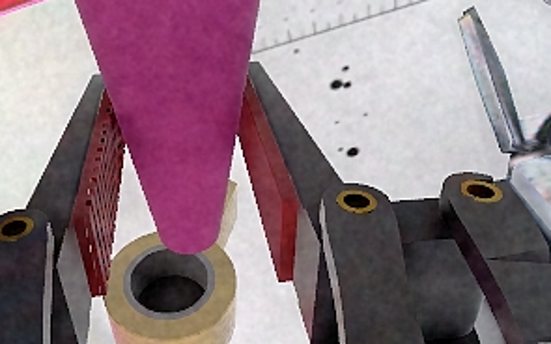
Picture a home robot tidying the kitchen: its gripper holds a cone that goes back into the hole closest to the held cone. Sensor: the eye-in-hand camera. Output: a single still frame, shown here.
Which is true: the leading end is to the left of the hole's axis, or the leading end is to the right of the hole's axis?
Right
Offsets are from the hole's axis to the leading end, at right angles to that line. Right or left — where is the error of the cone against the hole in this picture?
Right
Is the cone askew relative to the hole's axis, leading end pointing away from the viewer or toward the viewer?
Toward
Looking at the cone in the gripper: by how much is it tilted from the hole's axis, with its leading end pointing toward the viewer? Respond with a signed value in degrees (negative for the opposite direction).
2
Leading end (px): [189, 231]
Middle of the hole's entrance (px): [169, 279]
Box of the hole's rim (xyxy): [130, 248, 208, 313]
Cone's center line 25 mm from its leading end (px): [184, 176]
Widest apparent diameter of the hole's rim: 78 px
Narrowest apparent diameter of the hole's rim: 64 px
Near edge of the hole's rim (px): [171, 313]
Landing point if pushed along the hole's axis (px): [192, 277]
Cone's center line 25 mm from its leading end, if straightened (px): [185, 178]
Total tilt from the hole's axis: 3°
